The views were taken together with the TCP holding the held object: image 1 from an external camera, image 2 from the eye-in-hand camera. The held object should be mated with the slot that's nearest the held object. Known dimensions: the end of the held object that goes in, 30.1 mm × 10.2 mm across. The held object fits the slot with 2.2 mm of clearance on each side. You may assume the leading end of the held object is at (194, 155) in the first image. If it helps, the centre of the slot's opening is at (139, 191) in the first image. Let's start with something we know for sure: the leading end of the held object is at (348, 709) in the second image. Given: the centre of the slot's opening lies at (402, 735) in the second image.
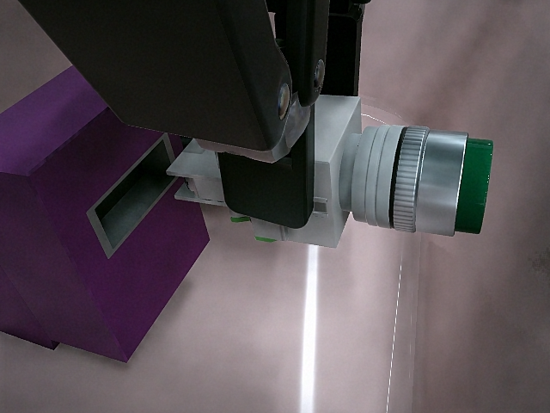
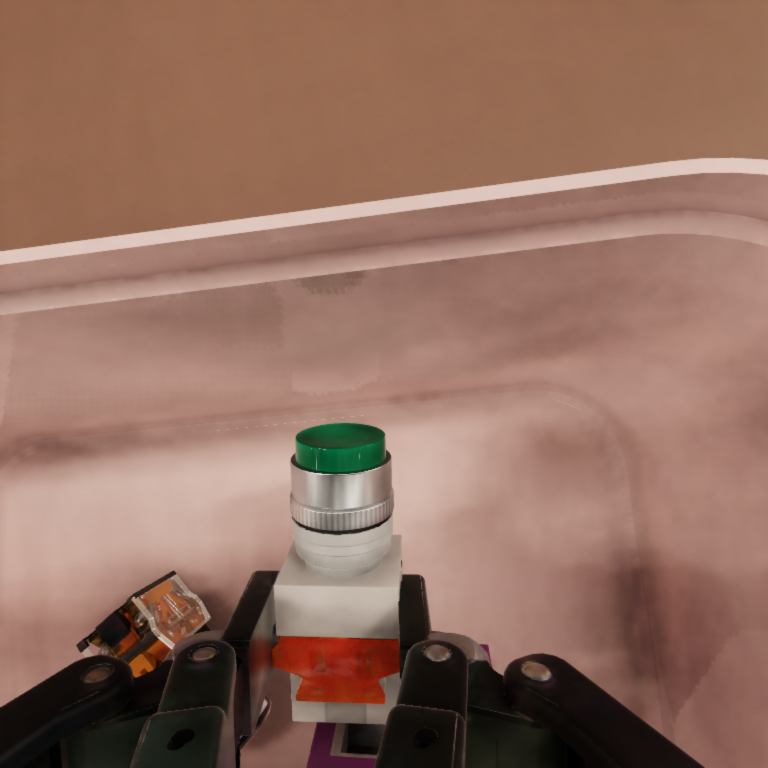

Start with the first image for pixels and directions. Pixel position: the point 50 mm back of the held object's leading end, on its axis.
(357, 173)
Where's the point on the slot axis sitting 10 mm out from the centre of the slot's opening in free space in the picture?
(167, 195)
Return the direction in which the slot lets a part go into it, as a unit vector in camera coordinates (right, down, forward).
[-0.92, -0.14, 0.36]
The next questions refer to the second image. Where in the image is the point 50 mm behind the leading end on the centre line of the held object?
(343, 549)
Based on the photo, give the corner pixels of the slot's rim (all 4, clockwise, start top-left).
(347, 712), (459, 719), (462, 760), (340, 752)
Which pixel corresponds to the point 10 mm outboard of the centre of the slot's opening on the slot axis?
(402, 706)
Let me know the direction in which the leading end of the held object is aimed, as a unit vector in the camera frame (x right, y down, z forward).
[0.01, 0.98, 0.20]
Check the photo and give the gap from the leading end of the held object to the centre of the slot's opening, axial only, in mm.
11.4 mm
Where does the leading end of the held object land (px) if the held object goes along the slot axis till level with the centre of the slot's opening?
(348, 743)
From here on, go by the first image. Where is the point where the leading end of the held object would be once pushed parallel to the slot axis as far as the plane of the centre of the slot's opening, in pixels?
(162, 151)
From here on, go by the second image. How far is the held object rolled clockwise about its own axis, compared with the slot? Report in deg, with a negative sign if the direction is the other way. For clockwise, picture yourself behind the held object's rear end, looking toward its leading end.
-1
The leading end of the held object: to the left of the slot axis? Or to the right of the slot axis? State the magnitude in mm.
left, 15.7 mm
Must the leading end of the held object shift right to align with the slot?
yes
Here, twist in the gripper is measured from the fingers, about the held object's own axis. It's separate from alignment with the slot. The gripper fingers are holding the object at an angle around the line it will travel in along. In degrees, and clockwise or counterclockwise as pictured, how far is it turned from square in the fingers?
3 degrees, clockwise
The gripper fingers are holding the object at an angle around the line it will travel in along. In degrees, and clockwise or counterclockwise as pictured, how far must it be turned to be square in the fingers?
3 degrees, counterclockwise
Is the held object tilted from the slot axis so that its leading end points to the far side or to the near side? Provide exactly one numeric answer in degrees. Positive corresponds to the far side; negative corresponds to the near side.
0
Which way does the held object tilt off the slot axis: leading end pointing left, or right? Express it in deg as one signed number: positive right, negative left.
1
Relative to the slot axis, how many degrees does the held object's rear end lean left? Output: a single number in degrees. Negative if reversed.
1
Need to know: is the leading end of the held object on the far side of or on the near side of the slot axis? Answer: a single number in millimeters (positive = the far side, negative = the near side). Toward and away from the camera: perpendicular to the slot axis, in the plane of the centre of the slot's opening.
-2.6
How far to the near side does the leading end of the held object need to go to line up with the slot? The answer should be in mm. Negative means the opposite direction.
-2.6
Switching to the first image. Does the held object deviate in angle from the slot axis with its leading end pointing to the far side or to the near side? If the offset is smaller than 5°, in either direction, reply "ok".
ok
